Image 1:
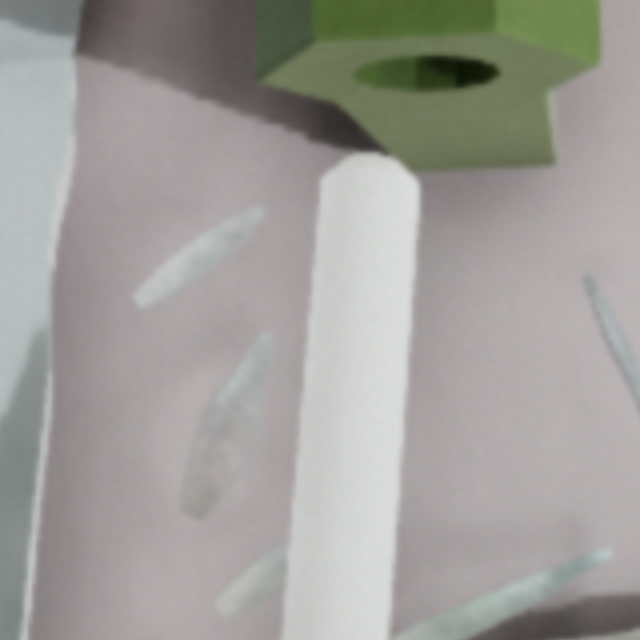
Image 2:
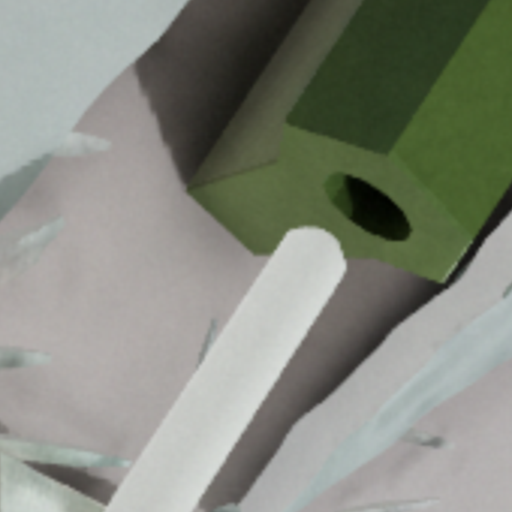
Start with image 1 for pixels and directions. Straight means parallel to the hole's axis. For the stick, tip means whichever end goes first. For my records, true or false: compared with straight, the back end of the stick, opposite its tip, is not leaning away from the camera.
True
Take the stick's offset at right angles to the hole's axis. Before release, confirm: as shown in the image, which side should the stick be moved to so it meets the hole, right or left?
Right
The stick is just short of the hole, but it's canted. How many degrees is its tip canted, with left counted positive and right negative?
-4.9°
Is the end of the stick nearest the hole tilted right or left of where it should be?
right
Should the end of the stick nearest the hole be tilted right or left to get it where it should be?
left
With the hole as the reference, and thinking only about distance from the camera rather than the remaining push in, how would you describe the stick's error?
Closer to the camera than the target
